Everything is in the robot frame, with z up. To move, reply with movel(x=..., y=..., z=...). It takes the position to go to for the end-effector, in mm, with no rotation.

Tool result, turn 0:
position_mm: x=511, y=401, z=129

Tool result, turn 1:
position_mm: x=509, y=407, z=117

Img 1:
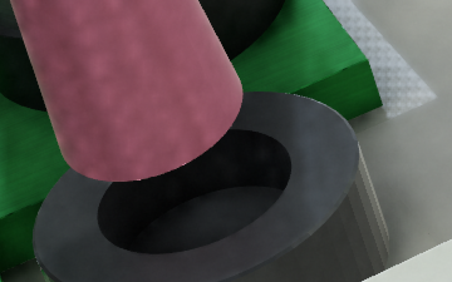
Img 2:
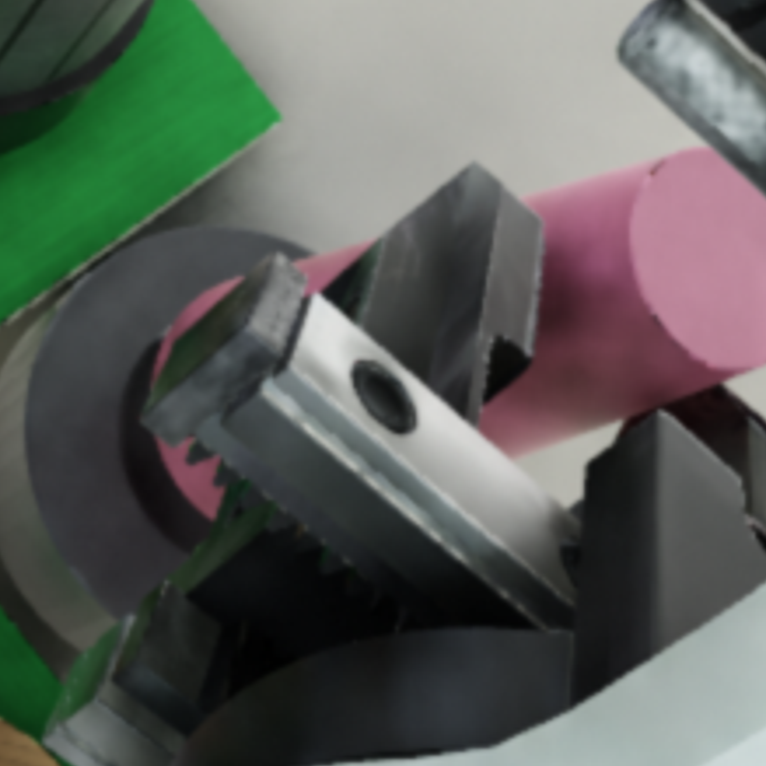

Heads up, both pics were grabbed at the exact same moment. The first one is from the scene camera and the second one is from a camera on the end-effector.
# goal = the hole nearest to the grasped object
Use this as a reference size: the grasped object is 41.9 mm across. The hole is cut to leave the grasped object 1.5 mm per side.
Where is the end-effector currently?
x=509, y=407, z=117

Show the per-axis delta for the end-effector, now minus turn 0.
x=-2, y=6, z=-12

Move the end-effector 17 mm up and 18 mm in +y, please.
movel(x=509, y=425, z=134)

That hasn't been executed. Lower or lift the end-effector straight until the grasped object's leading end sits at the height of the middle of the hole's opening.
movel(x=509, y=407, z=97)
